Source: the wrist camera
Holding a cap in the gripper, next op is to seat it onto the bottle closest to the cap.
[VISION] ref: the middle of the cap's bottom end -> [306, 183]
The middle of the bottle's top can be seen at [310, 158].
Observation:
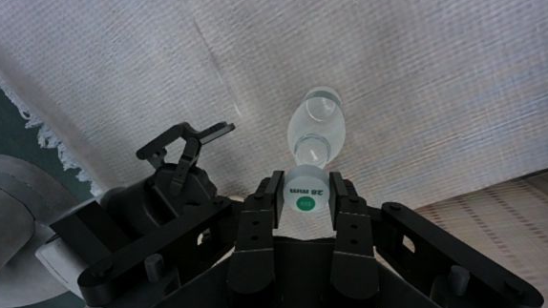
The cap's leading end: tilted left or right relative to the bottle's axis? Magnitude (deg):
left, 6 degrees

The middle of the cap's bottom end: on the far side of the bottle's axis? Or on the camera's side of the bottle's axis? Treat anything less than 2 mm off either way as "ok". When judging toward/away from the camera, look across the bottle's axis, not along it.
far side

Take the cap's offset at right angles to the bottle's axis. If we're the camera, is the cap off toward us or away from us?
away from us
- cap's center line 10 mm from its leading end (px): [306, 192]
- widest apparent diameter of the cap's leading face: 45 px
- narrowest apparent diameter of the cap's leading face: 37 px
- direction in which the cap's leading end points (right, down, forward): [0.04, -0.51, 0.86]
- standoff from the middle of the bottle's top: 33.9 mm
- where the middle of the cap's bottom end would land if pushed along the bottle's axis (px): [310, 164]
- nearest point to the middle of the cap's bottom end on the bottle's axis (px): [306, 177]
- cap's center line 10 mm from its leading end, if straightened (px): [305, 190]
